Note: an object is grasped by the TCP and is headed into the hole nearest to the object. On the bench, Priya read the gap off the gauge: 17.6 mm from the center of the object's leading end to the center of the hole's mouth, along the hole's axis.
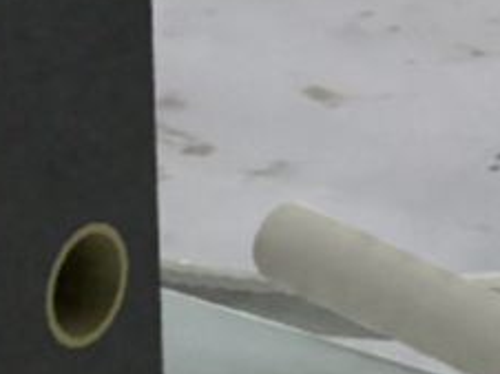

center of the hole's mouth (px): (87, 285)
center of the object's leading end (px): (276, 236)
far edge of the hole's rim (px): (118, 293)
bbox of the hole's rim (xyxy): [52, 232, 121, 338]
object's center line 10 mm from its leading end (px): (367, 279)
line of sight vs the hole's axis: 54.1°
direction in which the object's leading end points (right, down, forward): [-0.77, -0.40, 0.49]
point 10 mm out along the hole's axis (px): (176, 313)
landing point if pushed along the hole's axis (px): (115, 189)
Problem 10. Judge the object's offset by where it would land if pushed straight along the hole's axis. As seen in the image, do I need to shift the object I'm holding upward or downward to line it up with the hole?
downward
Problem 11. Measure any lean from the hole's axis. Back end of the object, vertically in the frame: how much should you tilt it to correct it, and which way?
7.5°, up
